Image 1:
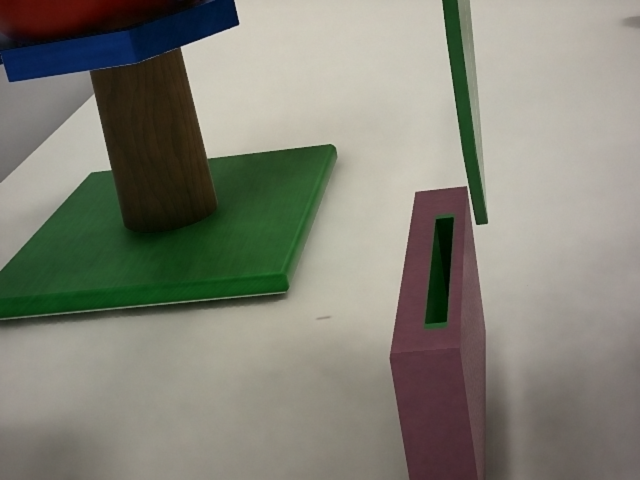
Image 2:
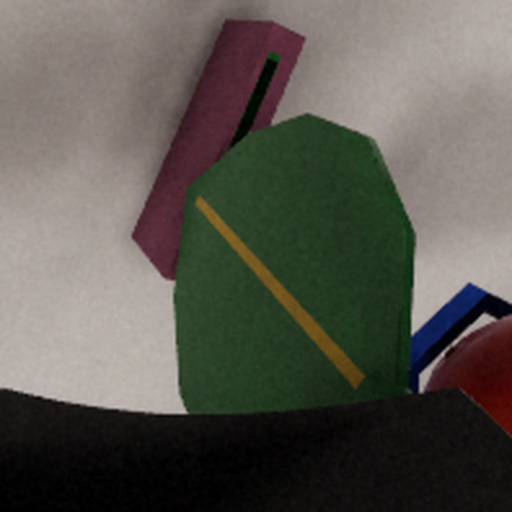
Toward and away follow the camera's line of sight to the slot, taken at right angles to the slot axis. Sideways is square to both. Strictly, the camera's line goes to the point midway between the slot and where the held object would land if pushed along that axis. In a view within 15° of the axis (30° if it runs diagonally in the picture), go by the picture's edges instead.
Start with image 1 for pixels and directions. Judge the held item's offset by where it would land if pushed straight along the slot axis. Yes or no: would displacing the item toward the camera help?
Yes
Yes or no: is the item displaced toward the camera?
No
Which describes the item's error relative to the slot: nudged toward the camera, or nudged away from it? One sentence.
It's nudged away from the camera.
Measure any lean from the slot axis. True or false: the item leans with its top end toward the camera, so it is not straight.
False
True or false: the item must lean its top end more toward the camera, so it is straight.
True
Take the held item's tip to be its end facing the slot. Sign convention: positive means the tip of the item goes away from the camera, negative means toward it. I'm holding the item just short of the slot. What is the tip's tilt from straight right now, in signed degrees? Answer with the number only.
-4
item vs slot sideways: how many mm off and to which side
10.8 mm, right
